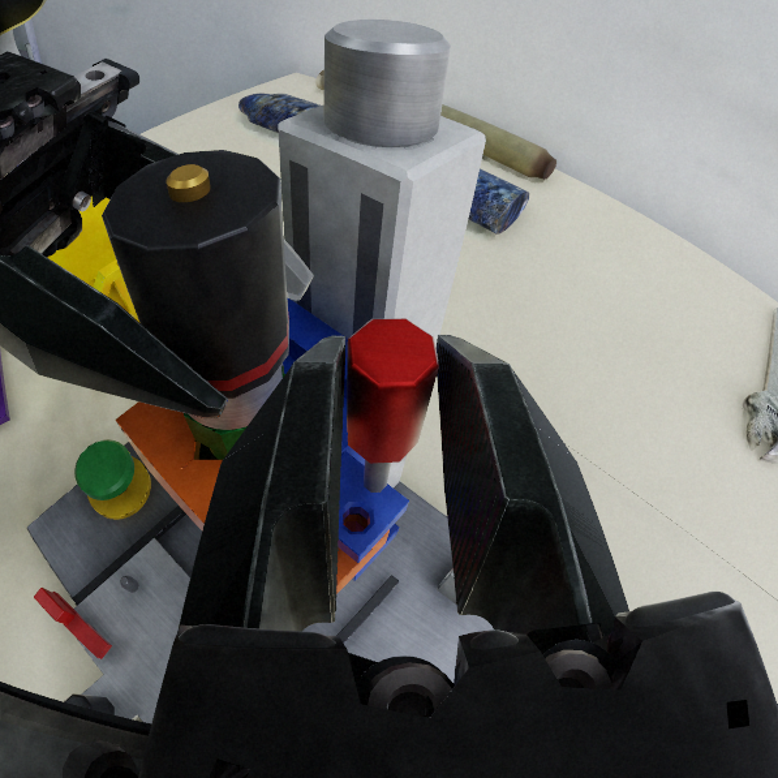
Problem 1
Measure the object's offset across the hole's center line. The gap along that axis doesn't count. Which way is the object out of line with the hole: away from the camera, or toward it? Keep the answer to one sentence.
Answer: It is out of line away from the camera.
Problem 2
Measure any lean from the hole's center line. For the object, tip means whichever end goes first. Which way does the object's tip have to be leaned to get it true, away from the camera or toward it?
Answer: Toward
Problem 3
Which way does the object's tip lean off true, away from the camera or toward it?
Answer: Away
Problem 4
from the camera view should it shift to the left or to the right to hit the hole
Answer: to the left
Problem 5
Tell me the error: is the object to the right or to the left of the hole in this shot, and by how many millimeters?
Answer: To the right, 3 millimeters
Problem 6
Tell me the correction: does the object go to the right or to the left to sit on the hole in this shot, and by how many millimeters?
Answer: To the left, 3 millimeters
